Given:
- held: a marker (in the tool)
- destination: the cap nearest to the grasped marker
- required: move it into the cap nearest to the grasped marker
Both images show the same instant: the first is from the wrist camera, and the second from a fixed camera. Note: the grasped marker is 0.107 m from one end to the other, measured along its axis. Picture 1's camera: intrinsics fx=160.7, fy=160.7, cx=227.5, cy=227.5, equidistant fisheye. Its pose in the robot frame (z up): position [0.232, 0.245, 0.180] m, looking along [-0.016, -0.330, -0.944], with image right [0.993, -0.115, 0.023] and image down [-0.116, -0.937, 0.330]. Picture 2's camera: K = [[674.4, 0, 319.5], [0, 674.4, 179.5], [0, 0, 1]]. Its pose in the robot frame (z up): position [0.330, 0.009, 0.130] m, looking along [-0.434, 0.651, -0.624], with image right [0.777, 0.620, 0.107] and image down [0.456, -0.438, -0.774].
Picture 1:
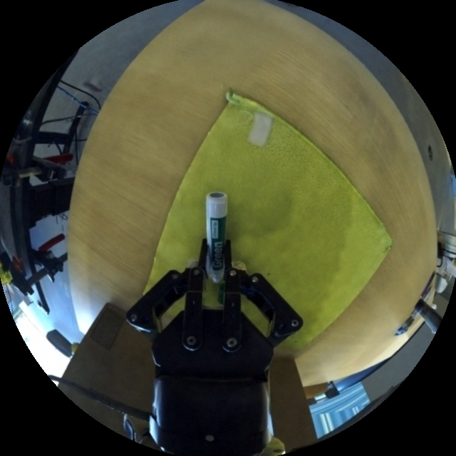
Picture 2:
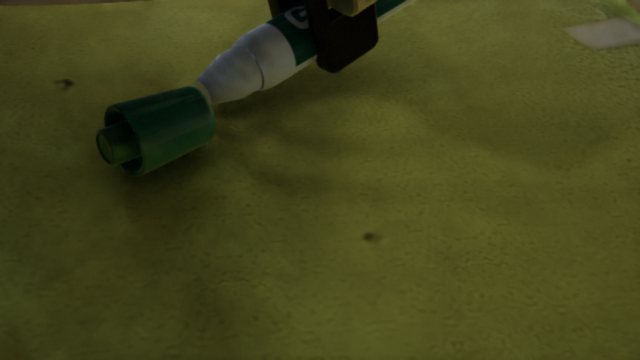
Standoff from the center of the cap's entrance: 8.7 mm
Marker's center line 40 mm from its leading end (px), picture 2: [306, 33]
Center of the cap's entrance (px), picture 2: [198, 114]
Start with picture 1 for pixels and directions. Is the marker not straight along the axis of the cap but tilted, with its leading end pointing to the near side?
No
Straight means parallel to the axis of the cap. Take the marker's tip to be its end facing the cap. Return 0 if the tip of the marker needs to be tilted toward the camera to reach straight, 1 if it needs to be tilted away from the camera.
0
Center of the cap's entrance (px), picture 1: [224, 287]
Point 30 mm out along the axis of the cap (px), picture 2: [282, 83]
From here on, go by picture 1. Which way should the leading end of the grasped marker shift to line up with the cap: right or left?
Right
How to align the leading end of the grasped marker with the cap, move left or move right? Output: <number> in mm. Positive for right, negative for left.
+10.2
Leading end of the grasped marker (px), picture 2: [202, 93]
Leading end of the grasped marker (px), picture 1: [216, 280]
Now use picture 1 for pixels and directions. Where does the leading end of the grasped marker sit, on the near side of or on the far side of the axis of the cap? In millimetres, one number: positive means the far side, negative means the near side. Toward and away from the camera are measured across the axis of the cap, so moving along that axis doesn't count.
+1.6
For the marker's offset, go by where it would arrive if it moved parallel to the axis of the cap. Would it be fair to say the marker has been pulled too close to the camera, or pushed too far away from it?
pushed
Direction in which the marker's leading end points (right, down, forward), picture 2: [-0.74, 0.52, -0.43]
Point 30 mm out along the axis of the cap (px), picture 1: [225, 266]
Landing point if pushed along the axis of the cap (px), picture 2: [177, 101]
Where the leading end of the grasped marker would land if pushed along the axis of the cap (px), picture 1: [216, 286]
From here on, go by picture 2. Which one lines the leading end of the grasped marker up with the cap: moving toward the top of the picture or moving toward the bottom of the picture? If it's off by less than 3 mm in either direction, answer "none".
Down
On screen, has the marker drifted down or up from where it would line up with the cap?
Up
